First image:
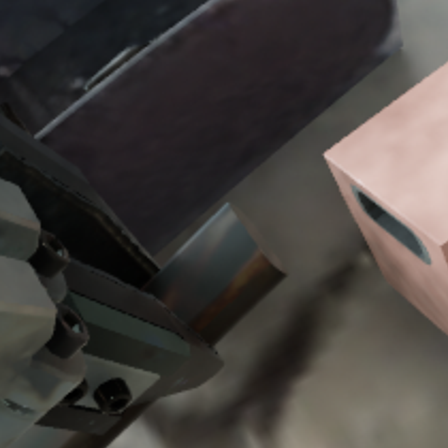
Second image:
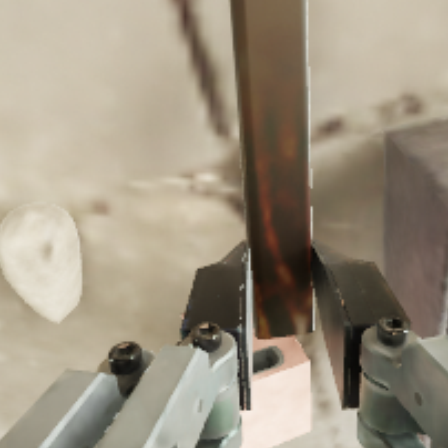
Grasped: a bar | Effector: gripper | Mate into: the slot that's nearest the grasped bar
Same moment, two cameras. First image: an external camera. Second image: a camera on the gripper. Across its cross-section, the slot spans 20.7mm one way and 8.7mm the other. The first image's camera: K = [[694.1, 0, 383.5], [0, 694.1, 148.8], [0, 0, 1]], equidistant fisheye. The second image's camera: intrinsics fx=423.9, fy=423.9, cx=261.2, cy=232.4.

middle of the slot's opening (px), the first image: (389, 223)
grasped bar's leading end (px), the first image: (257, 237)
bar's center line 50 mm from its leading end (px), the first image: (91, 399)
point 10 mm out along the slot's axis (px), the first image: (350, 255)
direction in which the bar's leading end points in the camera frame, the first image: [0.72, -0.69, 0.06]
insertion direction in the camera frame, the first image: [0.76, -0.58, 0.30]
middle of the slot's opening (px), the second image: (251, 364)
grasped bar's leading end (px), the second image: (283, 330)
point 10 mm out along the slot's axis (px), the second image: (249, 345)
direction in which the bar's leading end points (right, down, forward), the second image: [0.06, 0.95, 0.32]
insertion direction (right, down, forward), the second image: [0.07, 0.83, 0.56]
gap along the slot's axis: 21.8 mm
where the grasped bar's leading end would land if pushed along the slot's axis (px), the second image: (286, 373)
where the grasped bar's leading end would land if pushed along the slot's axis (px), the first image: (346, 170)

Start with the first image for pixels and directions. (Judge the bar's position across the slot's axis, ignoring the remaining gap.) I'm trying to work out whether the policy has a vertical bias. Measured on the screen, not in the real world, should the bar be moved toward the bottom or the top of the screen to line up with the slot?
Bottom

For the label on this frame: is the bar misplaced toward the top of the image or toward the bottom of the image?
Top

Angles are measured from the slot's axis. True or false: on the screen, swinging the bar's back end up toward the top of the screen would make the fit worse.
False

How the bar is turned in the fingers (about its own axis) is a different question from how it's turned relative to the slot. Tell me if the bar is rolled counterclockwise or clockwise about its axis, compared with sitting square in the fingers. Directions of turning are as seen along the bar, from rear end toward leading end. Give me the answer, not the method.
counterclockwise

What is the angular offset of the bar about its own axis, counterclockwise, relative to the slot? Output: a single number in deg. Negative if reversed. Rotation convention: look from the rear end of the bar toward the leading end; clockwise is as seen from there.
-10.2

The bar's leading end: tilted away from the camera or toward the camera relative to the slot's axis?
toward

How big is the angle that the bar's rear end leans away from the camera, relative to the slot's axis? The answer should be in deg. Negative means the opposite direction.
14.4

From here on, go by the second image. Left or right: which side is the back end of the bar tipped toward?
Right

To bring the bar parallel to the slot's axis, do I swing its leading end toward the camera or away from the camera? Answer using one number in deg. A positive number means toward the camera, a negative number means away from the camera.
-15.4

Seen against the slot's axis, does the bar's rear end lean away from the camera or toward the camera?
away
